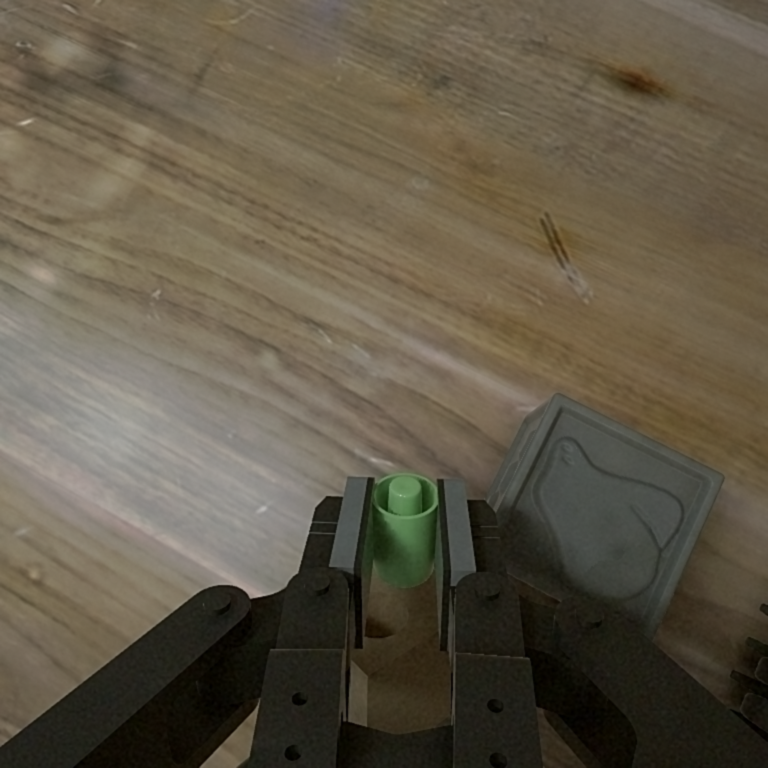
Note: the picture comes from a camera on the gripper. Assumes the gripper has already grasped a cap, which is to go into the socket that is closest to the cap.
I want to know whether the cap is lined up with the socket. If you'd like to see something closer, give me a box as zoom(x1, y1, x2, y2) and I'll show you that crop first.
zoom(260, 390, 500, 630)
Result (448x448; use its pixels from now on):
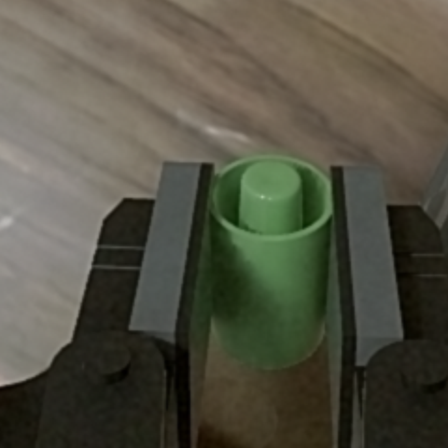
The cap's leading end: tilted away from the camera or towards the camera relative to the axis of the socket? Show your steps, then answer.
If it were straight, the cap would be seen about 51° from end-on
It's seen about 44° from end-on
Its tail end leans 51 - 44 = 7° towards the camera, so its leading end points away from the camera
=> away
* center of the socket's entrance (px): [217, 418]
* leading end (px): [268, 326]
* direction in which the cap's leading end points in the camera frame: [0.00, 0.85, 0.53]
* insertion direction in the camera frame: [-0.02, 0.91, 0.41]
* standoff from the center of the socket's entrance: 16.8 mm
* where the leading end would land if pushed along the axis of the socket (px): [264, 419]
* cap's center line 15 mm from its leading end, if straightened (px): [271, 237]
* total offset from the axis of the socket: 7.0 mm
